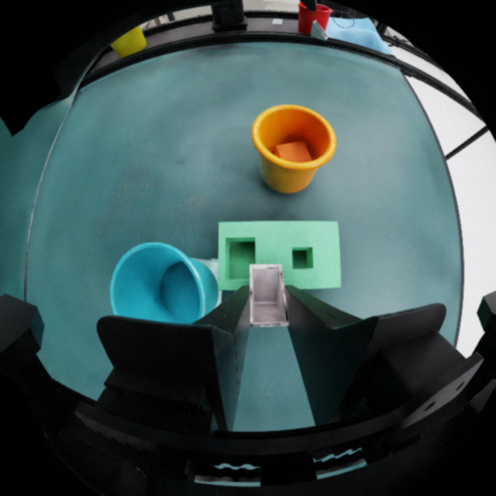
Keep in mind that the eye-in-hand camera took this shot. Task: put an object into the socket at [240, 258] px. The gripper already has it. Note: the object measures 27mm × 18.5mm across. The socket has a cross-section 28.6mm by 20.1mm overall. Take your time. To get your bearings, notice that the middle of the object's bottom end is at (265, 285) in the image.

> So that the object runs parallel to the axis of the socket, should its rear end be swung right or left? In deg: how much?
left, 3°
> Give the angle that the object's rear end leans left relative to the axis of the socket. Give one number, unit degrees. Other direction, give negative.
-3
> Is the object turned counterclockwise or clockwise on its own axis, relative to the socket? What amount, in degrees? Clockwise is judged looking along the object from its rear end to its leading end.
0°
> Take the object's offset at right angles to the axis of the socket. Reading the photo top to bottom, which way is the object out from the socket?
Toward the bottom
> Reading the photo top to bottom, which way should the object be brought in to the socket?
Toward the top
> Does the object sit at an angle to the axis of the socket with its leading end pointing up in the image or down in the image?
up
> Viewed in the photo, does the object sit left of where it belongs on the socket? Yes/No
No
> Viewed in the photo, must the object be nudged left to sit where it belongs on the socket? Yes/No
Yes
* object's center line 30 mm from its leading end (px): (270, 300)
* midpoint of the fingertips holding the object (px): (263, 294)
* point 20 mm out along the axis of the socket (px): (236, 256)
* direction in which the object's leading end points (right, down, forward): [0.01, -0.04, 1.00]
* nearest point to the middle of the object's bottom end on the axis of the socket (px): (238, 257)
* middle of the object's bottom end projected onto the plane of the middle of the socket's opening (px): (264, 284)
